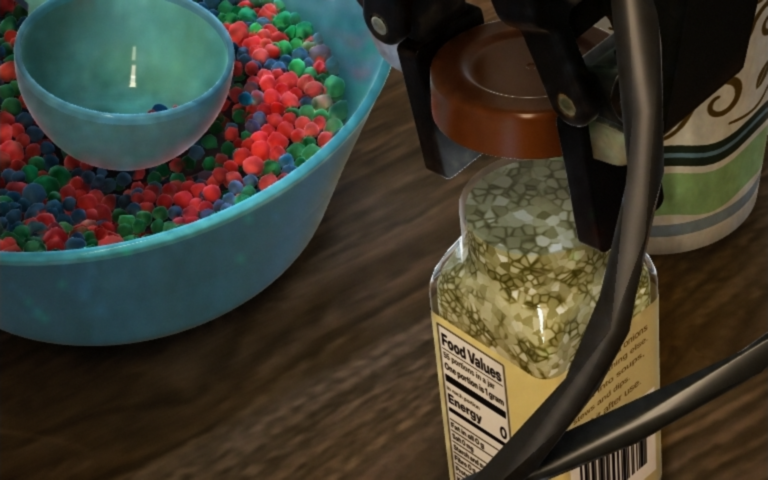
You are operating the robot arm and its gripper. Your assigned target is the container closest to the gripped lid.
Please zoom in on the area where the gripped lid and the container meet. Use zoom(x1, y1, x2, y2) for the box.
zoom(360, 0, 700, 340)
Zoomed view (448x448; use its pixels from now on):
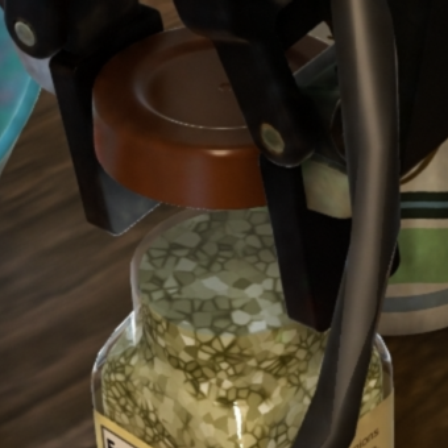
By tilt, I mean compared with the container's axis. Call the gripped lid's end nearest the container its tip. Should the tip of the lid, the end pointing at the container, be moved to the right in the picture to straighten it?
Yes
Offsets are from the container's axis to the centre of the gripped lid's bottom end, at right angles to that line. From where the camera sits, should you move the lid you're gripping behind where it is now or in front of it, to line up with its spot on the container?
Behind
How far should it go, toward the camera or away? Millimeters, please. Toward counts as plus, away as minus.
-1 mm
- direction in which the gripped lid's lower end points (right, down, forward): [0.06, 0.83, 0.56]
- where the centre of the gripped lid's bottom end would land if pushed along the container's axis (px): (236, 270)
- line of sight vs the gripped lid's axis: 59°
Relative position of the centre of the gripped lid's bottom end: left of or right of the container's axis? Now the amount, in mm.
0 mm
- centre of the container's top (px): (234, 265)
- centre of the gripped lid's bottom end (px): (227, 142)
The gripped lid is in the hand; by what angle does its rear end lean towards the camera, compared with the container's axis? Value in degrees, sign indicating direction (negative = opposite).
-8
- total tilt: 9°
